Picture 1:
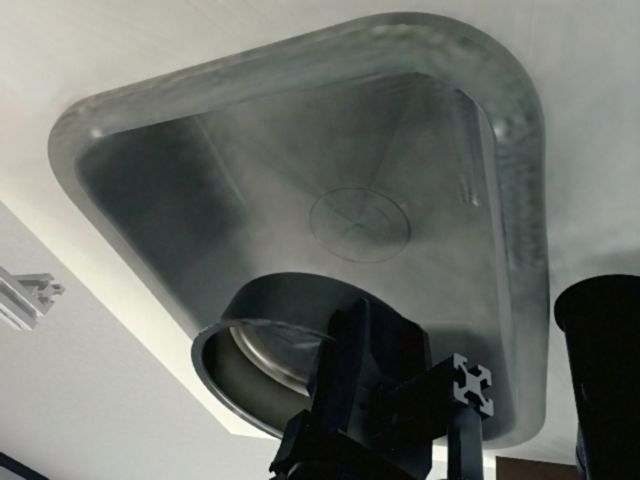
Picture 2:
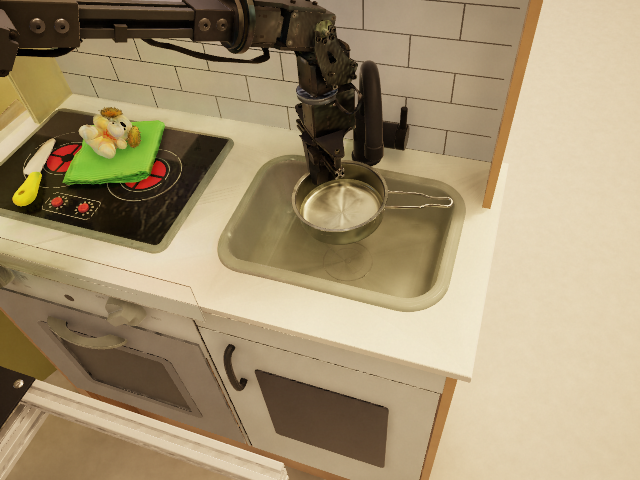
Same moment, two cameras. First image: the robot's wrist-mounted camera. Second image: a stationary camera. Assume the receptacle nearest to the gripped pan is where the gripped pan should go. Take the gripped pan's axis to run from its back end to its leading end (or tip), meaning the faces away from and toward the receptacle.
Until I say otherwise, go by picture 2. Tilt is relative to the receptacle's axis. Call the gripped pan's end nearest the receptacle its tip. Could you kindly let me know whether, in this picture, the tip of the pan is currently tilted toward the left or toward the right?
The tip is tilted toward the right.

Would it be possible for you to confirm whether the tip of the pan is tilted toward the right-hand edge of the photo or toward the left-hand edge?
It is tilted toward the right-hand edge.

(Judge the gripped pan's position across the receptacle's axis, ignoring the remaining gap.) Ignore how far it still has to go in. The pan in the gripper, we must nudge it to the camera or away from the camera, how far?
To the camera, 2.1 mm.

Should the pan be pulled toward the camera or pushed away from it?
pulled

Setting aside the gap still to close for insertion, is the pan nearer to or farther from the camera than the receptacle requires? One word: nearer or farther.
farther

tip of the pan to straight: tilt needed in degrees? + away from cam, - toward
-2°
